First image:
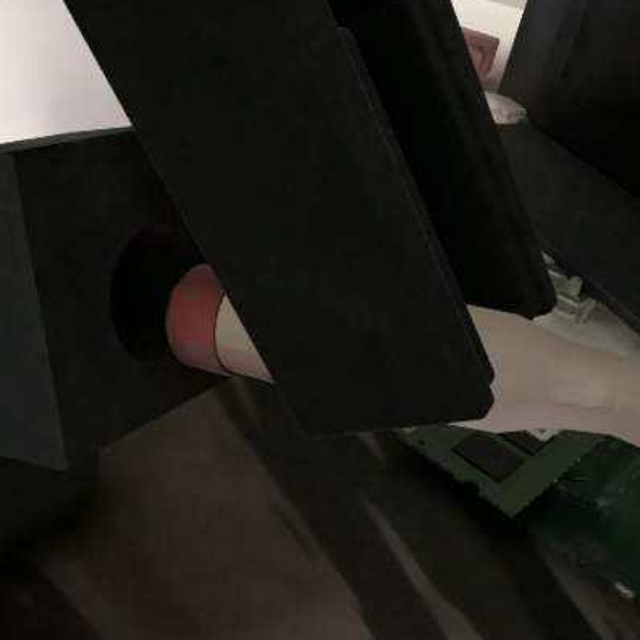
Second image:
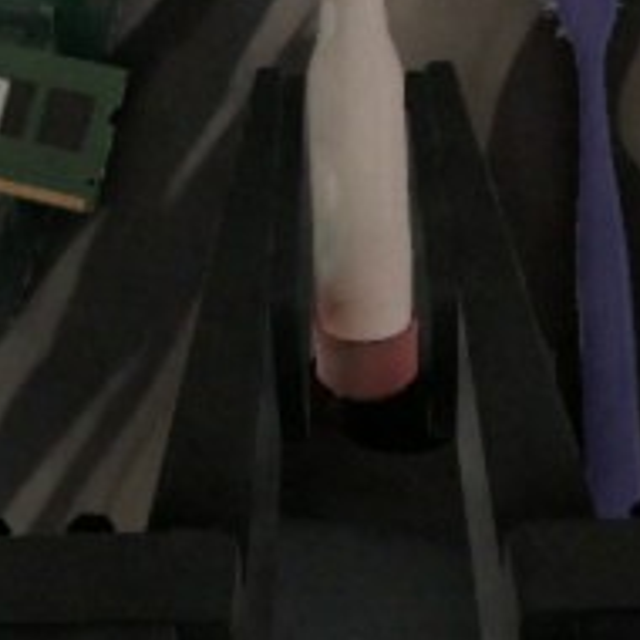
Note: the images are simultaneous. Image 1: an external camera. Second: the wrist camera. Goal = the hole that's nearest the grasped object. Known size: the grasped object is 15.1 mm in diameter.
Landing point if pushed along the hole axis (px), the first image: (186, 313)
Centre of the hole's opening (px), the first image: (159, 296)
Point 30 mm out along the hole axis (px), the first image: (349, 307)

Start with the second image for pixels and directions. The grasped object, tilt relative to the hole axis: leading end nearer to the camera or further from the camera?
Nearer

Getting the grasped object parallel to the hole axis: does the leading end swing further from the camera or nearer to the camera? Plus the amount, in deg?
6.9 degrees further
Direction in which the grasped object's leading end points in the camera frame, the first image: [-0.82, -0.16, 0.55]
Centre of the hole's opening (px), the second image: (399, 404)
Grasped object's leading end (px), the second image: (367, 377)
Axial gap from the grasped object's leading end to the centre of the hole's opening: 0.7 mm

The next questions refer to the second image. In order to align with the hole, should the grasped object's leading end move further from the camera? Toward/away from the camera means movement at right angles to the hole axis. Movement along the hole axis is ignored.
No

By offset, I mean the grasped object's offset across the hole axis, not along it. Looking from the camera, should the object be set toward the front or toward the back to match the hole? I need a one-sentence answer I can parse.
It should be set toward the front.

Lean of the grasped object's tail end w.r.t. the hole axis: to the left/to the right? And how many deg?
1.4 degrees left
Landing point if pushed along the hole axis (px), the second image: (367, 382)
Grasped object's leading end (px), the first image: (190, 313)
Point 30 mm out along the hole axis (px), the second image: (397, 208)
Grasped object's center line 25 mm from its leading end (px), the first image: (347, 343)
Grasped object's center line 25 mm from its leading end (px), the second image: (360, 211)
